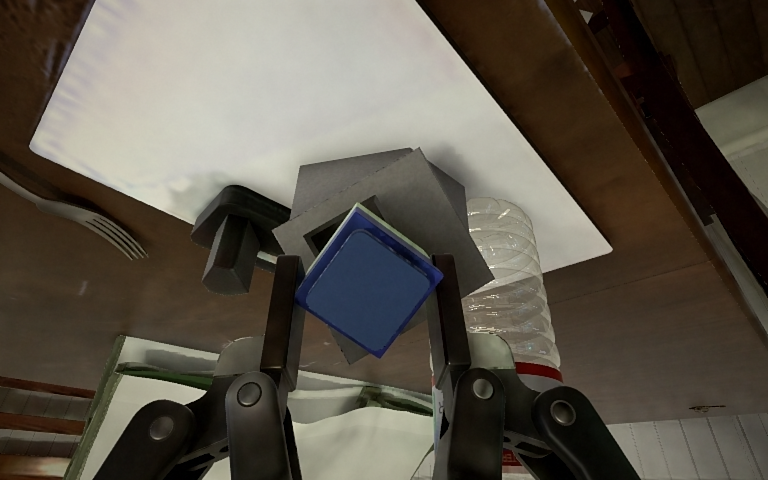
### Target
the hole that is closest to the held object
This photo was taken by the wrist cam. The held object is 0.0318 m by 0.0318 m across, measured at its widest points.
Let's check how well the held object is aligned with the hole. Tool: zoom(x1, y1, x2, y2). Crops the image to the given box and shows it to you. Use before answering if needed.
zoom(270, 110, 540, 380)
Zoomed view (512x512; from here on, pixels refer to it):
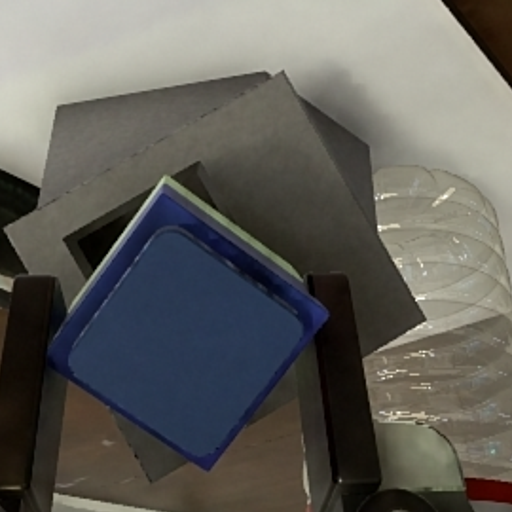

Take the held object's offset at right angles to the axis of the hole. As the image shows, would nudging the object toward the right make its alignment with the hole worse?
Yes

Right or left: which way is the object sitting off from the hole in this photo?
right

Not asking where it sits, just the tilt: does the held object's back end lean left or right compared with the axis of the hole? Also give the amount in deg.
0°

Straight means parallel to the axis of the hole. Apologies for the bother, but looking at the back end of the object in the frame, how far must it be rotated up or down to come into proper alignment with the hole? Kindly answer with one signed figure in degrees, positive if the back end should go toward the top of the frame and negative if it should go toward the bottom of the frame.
+11°

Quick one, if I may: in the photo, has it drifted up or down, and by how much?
Down, 3.3 mm

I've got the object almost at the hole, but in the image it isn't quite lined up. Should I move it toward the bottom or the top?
top

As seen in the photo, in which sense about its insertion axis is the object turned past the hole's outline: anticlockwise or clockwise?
anticlockwise

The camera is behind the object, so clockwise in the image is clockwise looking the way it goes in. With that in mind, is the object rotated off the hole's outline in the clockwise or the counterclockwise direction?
It's rotated off in the counterclockwise direction.

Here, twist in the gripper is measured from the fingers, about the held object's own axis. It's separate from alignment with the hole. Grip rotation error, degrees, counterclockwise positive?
-36°

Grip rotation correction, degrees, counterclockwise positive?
+36°

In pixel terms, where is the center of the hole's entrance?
(170, 267)

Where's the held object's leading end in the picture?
(183, 283)

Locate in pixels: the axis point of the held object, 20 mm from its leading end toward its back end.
(184, 308)

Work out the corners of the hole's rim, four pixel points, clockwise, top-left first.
(61, 238), (199, 159), (278, 296), (141, 376)

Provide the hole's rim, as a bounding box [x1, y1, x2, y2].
[61, 159, 278, 376]

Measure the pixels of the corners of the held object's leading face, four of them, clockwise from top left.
(165, 173), (292, 266), (200, 388), (73, 301)

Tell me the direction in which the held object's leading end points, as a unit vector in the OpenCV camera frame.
[-0.05, -0.17, 0.98]

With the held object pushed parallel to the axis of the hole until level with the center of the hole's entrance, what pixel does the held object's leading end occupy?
(183, 282)
